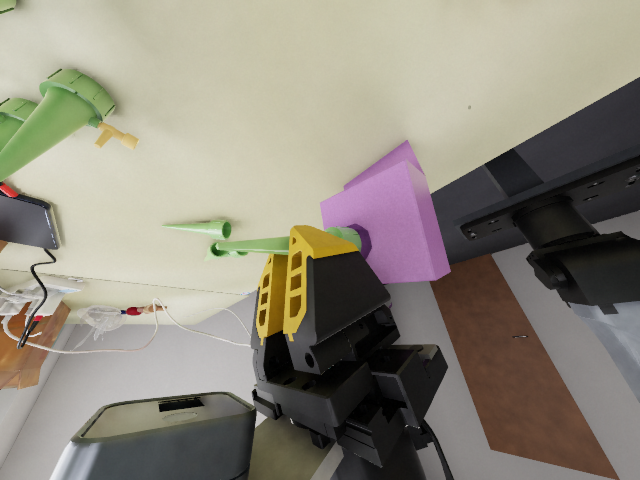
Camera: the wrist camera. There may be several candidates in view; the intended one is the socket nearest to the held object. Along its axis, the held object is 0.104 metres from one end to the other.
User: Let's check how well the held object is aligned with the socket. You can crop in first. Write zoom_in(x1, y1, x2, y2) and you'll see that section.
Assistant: zoom_in(200, 150, 420, 370)
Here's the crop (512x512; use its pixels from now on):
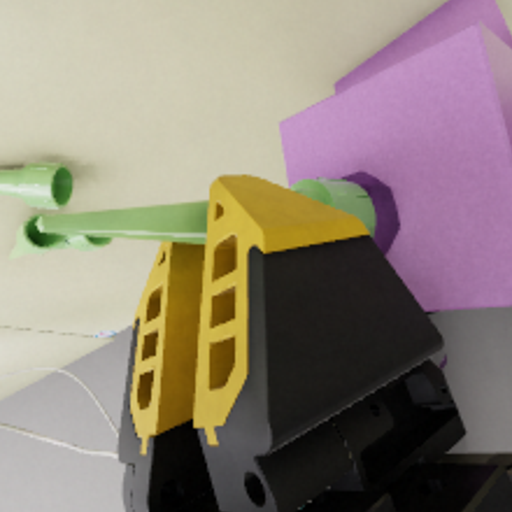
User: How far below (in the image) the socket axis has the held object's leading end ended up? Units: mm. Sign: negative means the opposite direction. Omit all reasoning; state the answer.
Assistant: 0.4
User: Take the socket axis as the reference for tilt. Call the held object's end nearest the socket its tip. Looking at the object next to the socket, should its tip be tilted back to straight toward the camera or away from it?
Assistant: Its tip should be tilted back away from the camera.
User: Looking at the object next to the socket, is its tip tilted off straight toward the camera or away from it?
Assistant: Its tip is tilted off toward the camera.
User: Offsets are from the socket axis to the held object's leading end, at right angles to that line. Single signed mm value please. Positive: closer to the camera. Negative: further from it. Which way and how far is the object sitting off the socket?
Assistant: -2.8
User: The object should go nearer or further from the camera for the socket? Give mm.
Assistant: Nearer, 2.8 mm.
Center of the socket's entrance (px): [356, 219]
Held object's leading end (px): [344, 220]
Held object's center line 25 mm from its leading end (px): [295, 221]
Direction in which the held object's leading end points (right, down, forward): [0.77, 0.01, 0.64]
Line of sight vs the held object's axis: 41.5°
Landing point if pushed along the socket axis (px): [350, 220]
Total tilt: 5.9°
